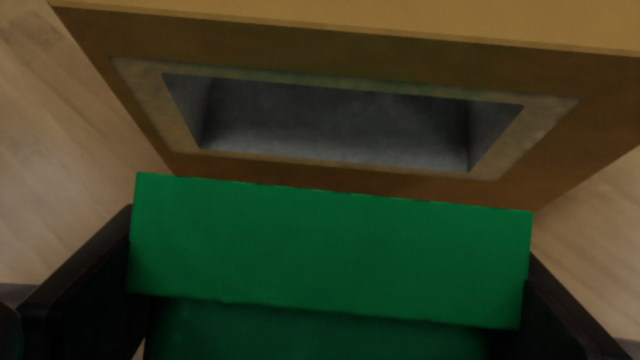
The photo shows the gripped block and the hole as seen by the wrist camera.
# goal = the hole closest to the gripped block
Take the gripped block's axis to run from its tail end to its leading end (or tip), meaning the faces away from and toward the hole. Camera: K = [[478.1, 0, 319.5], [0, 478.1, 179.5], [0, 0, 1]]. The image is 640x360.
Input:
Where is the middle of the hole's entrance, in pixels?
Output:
(336, 130)

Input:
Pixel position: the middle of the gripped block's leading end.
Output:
(332, 192)

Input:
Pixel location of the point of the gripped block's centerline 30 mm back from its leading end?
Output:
(316, 352)

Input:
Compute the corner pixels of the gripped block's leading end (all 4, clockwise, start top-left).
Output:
(134, 171), (535, 211), (470, 207), (187, 178)

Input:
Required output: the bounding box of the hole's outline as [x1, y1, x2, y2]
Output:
[159, 72, 526, 173]

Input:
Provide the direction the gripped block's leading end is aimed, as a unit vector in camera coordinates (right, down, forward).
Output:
[0.10, -0.99, 0.04]

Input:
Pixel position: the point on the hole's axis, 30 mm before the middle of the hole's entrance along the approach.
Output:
(324, 276)

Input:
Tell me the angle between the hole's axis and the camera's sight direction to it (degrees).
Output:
63.2°

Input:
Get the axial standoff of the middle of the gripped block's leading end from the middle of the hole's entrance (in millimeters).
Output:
14.5 mm

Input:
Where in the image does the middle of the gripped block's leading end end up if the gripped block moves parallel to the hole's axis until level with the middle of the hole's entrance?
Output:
(337, 124)

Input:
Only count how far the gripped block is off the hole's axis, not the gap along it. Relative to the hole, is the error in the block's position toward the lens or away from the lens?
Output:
Toward the lens

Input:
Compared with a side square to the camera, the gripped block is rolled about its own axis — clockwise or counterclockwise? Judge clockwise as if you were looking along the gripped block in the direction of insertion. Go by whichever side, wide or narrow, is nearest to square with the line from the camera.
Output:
clockwise

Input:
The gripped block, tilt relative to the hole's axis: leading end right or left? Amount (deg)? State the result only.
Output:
right, 0.8°

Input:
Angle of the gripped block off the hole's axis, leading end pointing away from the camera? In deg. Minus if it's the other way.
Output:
-18.7

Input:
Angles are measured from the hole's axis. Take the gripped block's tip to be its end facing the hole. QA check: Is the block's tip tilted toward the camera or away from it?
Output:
The tip is tilted 18.7° toward the camera.

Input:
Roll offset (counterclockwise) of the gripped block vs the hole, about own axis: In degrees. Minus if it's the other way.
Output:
-1.5

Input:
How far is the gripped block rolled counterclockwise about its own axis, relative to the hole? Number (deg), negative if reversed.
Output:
-1.5
